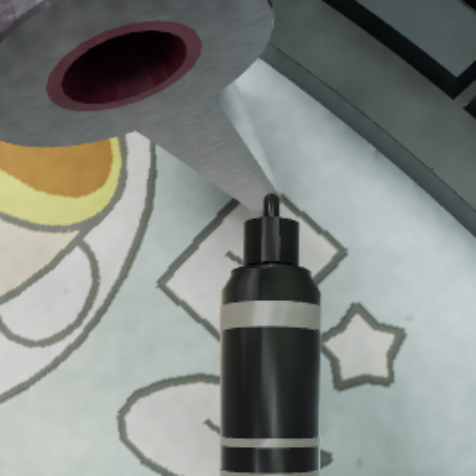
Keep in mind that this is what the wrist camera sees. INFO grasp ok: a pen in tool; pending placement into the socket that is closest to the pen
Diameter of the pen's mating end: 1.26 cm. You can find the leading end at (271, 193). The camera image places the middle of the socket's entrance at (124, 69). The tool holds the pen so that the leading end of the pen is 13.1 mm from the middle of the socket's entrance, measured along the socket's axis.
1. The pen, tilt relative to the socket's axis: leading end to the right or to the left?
right
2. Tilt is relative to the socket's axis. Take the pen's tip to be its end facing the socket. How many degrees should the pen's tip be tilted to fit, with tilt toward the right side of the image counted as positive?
-20°
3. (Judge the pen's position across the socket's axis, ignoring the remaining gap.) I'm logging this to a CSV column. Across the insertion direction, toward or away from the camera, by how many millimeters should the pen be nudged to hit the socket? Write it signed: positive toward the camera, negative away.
19.9
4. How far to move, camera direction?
19.9 mm toward the camera.
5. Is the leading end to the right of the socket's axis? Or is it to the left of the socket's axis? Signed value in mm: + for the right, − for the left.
10.4
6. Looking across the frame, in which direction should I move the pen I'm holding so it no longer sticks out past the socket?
To the left.
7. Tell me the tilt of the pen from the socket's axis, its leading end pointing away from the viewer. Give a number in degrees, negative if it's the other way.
1
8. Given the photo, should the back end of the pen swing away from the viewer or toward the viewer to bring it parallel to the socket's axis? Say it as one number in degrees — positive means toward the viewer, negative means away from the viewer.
-1
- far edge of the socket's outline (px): (139, 94)
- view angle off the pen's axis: 72°
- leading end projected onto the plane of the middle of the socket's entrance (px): (238, 107)
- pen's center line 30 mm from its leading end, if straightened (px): (351, 414)
